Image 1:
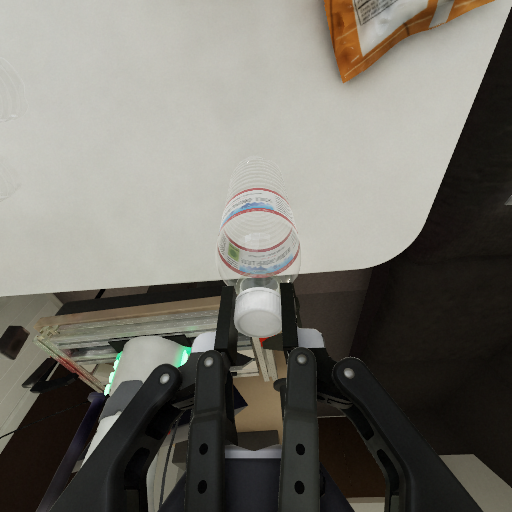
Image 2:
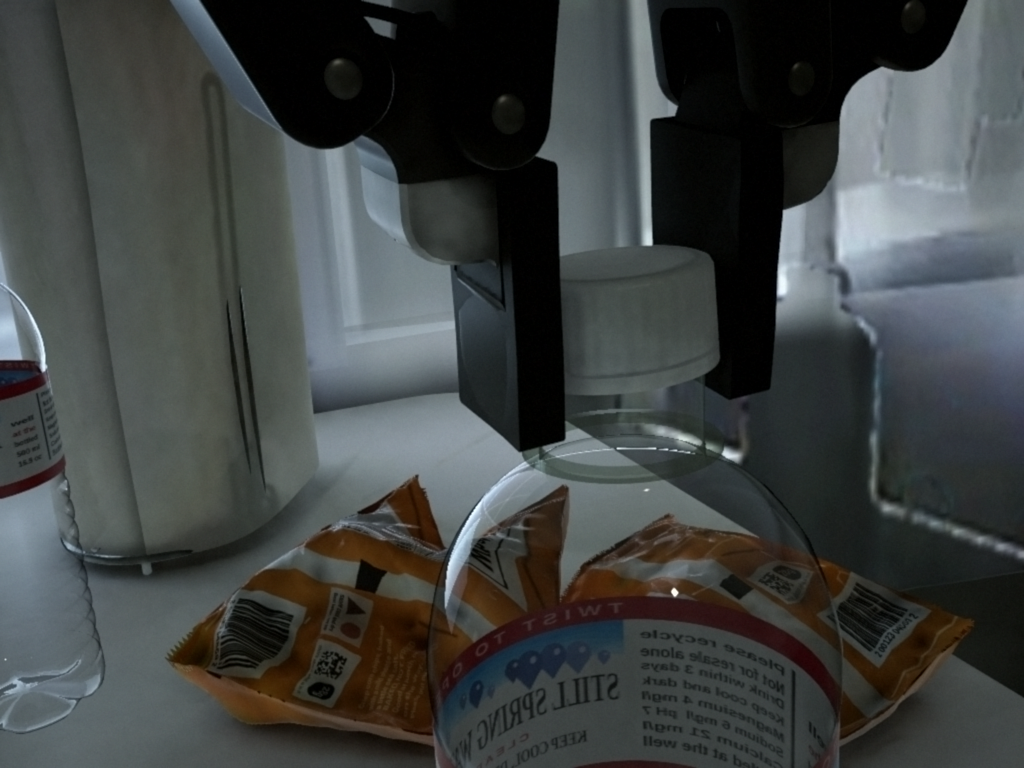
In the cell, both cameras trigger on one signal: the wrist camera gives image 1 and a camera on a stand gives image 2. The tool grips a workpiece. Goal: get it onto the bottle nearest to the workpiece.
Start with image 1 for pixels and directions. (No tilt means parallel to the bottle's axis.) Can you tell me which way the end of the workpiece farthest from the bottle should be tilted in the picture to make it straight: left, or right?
Right

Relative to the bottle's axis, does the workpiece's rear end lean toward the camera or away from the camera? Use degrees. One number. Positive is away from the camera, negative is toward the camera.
0.3

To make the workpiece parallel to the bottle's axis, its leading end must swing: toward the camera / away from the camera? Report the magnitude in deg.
away, 0.3 degrees

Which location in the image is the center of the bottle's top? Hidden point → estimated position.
[259, 288]

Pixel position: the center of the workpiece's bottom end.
[259, 303]

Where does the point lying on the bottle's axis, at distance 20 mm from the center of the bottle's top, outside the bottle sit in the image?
[260, 315]

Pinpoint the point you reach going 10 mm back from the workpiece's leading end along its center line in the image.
[259, 317]

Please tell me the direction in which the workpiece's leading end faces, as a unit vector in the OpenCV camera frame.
[0.04, -0.63, 0.77]

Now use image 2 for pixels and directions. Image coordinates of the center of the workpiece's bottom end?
[619, 363]

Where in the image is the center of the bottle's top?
[621, 437]

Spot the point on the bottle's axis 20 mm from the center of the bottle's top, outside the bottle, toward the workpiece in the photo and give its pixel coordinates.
[616, 303]

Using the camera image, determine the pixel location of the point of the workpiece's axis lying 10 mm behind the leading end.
[614, 295]

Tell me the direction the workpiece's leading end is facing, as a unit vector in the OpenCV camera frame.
[0.10, 0.95, 0.29]

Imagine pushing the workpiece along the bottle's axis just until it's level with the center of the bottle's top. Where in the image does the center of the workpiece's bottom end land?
[622, 438]

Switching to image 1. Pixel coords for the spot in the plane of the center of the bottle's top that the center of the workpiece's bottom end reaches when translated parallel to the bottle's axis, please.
[259, 289]
